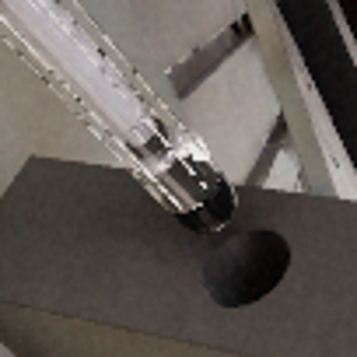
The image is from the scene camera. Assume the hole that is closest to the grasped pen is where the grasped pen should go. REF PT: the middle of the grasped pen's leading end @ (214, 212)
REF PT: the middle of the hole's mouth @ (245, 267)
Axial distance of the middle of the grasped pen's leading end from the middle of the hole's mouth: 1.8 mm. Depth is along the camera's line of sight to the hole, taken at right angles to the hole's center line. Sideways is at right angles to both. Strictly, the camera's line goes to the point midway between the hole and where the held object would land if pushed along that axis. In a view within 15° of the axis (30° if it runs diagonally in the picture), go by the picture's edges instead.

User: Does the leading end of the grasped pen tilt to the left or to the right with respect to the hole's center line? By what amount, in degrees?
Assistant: 5.2° right

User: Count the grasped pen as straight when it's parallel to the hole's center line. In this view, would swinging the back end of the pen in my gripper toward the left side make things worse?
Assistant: Yes

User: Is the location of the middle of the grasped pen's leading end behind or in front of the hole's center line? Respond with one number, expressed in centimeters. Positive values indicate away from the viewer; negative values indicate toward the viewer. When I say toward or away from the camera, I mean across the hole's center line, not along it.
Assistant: 1.01

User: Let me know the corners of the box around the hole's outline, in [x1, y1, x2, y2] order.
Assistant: [201, 229, 289, 307]

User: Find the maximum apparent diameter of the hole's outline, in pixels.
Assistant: 98

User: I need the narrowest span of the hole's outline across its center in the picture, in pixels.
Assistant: 66

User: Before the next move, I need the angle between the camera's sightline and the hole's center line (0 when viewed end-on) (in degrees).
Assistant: 50.3

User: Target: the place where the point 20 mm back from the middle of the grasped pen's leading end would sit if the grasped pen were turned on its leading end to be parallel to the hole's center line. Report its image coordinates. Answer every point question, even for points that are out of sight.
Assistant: (124, 90)

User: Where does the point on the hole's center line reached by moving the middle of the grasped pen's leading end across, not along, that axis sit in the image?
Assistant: (238, 258)

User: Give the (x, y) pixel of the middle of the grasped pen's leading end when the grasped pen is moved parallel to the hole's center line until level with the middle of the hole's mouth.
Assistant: (221, 221)

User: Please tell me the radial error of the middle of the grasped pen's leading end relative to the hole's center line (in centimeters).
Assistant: 1.01

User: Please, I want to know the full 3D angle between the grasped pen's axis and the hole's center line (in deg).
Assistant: 5.2
